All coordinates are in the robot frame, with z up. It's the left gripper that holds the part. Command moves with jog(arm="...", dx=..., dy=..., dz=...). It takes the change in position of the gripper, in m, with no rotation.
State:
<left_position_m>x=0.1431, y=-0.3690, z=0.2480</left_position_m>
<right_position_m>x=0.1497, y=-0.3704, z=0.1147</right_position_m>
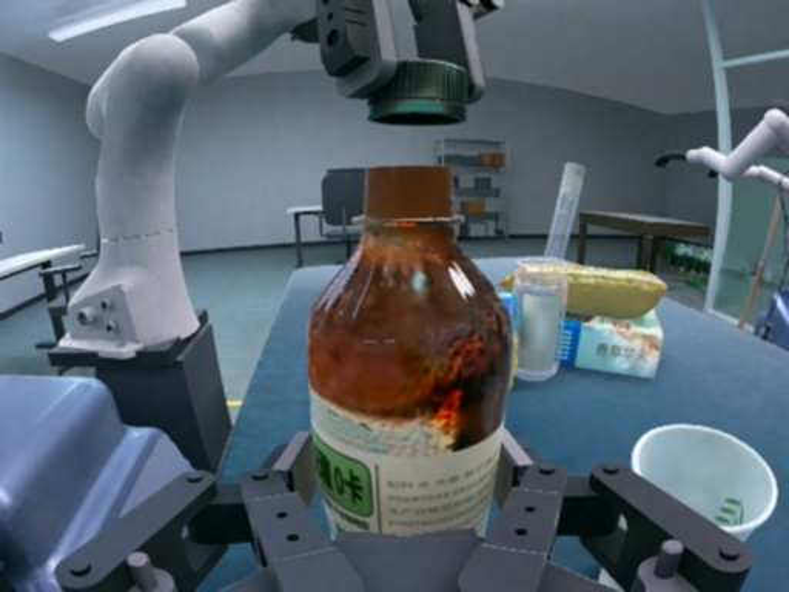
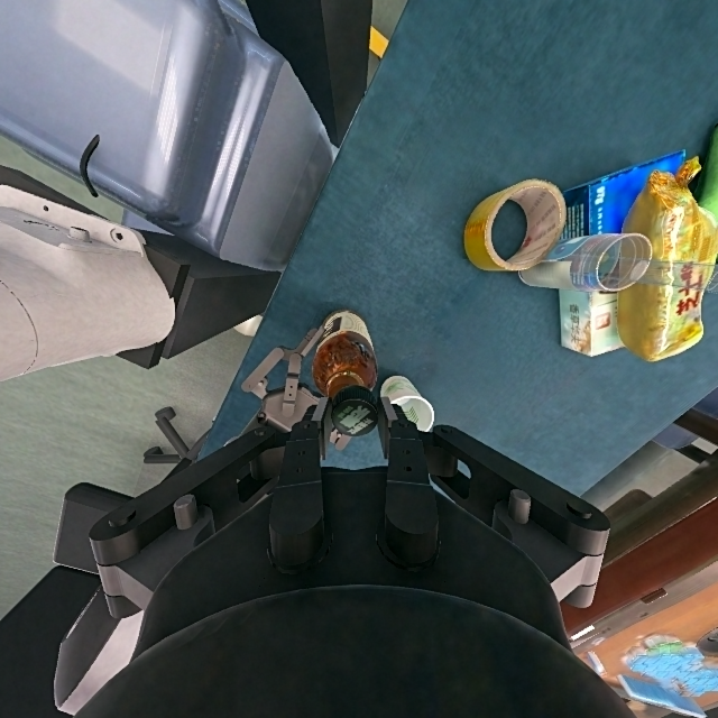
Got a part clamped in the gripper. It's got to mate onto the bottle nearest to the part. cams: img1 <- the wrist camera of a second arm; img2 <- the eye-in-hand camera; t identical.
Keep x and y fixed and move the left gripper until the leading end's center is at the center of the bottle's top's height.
jog(arm="left", dx=0.0000, dy=0.0000, dz=-0.0158)
